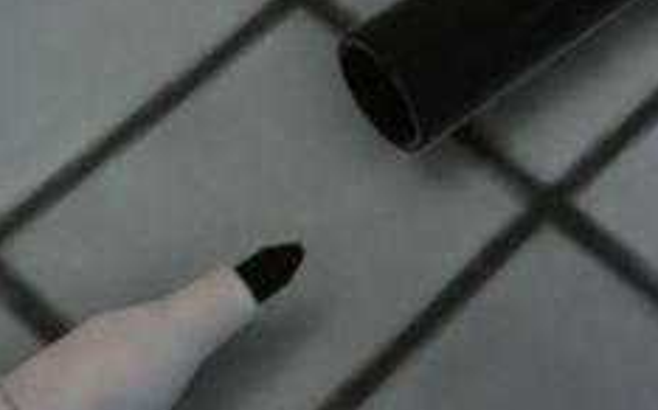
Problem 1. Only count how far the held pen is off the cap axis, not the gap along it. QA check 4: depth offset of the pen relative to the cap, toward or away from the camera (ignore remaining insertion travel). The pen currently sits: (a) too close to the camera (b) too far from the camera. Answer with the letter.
a
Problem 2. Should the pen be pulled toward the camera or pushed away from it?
pushed
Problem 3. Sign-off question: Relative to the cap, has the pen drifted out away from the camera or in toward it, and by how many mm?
In toward the camera, 5 mm
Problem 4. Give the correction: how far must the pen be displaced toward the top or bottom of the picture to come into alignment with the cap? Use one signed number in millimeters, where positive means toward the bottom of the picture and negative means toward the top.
-9 mm
